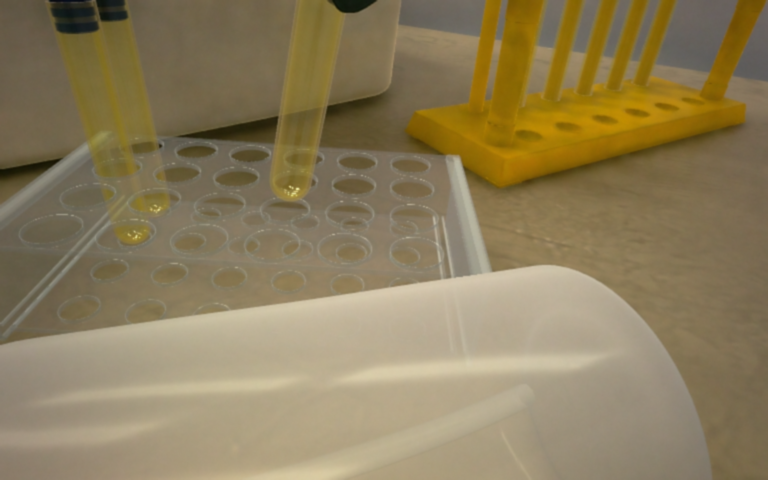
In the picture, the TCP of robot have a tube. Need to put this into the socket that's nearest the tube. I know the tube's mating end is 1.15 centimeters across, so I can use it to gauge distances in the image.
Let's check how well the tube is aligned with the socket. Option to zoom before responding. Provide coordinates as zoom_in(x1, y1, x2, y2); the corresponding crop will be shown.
zoom_in(150, 30, 390, 270)
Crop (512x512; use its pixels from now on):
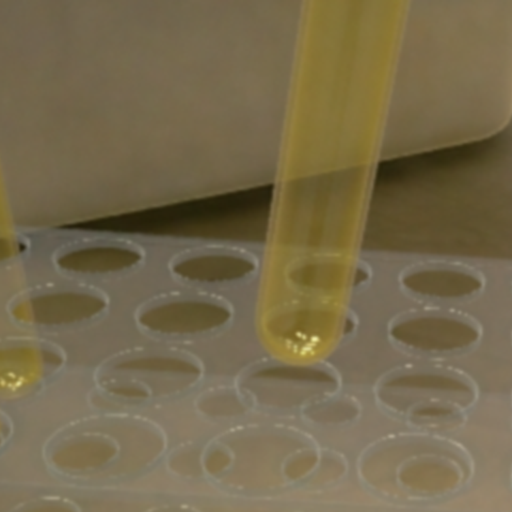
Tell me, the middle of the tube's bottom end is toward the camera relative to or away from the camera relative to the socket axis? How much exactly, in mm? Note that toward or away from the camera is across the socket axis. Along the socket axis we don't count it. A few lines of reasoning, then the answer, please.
Bottom at (292, 361), socket at (288, 380)
Gap along the axis ≈ 3.0 mm
Pushed straight in, it lands at (293, 380)
Its miss has a component of 0.0 px away from the camera
Scale that way ≈ 3.68 px/mm
Offset = 0.0 / 3.68 = 0.0 mm
Final answer: 0.0 mm
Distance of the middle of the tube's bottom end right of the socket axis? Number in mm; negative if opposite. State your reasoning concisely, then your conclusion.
Bottom at (292, 361), socket at (288, 380)
Gap along the axis ≈ 3.0 mm
Pushed straight in, it lands at (293, 380)
Its miss has a component of 5.3 px right
Scale that way ≈ 7.56 px/mm
Offset = 5.3 / 7.56 = 0.7 mm
Final answer: 0.7
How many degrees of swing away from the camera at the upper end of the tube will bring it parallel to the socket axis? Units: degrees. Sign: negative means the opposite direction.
-3
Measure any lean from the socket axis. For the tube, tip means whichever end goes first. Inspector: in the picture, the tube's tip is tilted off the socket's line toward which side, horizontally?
Left
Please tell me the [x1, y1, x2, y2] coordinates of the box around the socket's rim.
[236, 356, 339, 406]
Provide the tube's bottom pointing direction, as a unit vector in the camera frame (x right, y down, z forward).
[-0.25, 0.85, 0.46]
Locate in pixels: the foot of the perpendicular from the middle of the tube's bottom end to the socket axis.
(287, 361)
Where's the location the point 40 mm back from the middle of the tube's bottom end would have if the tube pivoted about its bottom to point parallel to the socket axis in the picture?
(279, 48)
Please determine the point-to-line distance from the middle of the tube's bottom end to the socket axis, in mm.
0.7 mm
